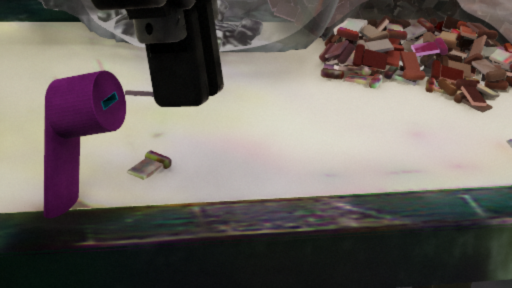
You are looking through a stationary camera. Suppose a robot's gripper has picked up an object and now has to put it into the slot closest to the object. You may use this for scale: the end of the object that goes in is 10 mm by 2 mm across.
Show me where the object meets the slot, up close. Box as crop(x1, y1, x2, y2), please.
crop(70, 40, 170, 140)
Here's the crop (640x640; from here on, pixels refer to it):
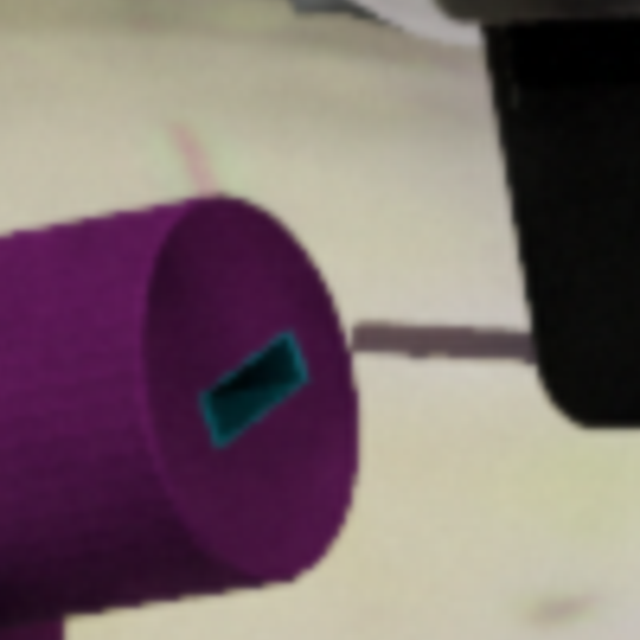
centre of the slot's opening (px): (254, 388)
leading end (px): (391, 341)
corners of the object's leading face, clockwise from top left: (353, 320), (430, 330), (428, 361), (351, 352)
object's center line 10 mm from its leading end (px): (529, 348)
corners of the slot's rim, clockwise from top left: (204, 396), (286, 335), (302, 380), (221, 443)
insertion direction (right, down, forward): [-0.90, 0.13, 0.42]
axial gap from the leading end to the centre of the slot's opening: 7.7 mm
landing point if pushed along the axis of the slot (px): (289, 359)
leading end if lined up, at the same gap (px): (357, 370)
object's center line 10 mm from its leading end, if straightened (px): (525, 317)
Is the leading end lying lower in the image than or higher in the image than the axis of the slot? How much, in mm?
higher, 1.5 mm
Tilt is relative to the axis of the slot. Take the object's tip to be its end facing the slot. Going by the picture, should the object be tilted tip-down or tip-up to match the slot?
tip-down
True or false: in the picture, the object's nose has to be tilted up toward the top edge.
False
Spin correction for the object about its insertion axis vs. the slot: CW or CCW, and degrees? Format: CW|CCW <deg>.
CCW 24
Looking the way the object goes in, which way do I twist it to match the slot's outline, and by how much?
Counterclockwise, 24°
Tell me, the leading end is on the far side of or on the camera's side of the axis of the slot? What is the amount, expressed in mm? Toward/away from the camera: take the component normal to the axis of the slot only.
far side, 4.7 mm
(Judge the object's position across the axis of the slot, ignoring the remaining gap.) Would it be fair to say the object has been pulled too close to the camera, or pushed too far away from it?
pushed
